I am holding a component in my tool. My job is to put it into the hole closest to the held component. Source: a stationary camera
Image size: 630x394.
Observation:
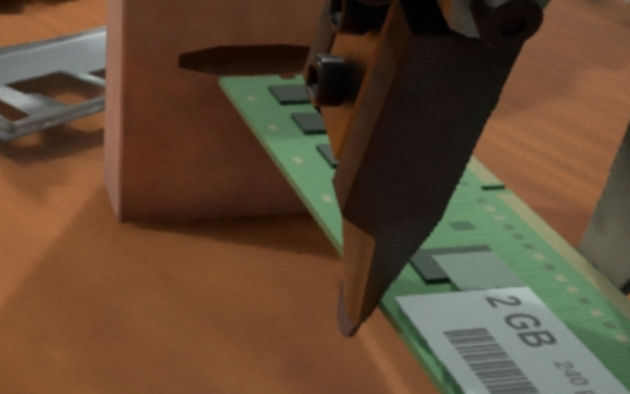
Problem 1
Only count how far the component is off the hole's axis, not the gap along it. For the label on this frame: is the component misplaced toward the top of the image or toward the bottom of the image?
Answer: Top
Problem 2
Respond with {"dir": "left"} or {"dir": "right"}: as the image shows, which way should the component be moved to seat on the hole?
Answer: {"dir": "left"}
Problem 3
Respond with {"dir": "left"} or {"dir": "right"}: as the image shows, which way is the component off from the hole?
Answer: {"dir": "right"}
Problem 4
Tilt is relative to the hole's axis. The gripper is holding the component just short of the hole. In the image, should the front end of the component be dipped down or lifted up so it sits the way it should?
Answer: up
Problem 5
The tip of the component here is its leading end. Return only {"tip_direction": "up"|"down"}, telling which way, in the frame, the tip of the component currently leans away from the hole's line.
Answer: {"tip_direction": "down"}
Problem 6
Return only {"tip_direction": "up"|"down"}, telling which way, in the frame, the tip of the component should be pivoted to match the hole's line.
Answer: {"tip_direction": "up"}
